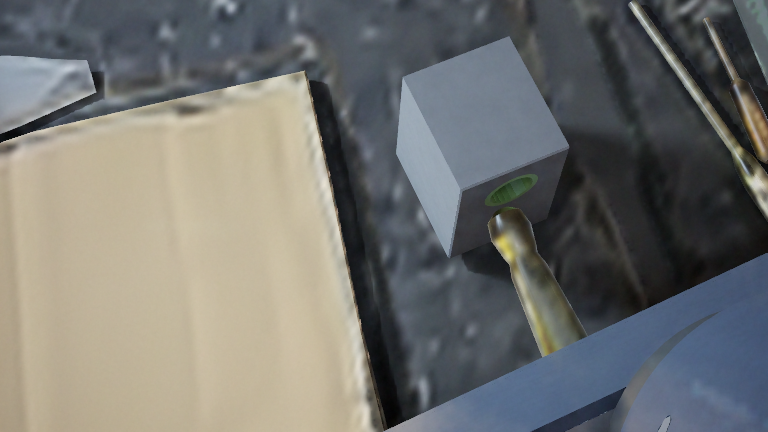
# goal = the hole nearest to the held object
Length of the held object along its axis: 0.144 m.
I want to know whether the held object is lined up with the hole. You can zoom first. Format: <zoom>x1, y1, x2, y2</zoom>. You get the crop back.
<zoom>350, 140, 580, 370</zoom>
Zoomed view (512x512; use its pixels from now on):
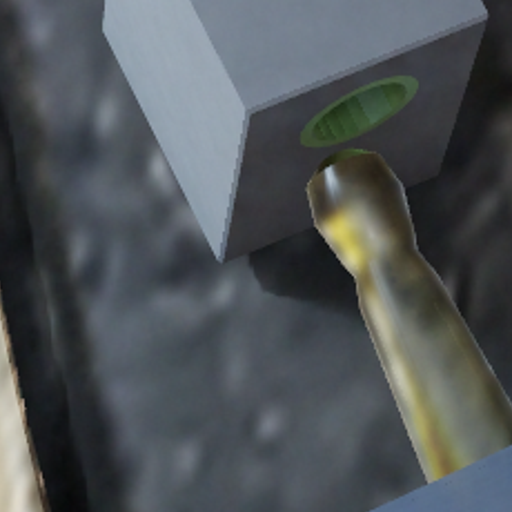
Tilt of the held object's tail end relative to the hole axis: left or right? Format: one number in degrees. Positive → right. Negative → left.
-3.0
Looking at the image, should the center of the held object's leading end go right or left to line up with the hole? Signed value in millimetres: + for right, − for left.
4.7
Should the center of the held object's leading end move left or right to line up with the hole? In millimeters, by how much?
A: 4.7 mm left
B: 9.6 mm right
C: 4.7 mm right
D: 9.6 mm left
C
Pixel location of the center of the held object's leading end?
(337, 157)
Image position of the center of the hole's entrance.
(359, 112)
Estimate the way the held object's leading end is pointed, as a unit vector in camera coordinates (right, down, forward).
[-0.37, -0.88, 0.31]
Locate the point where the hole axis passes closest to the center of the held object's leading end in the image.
(374, 141)
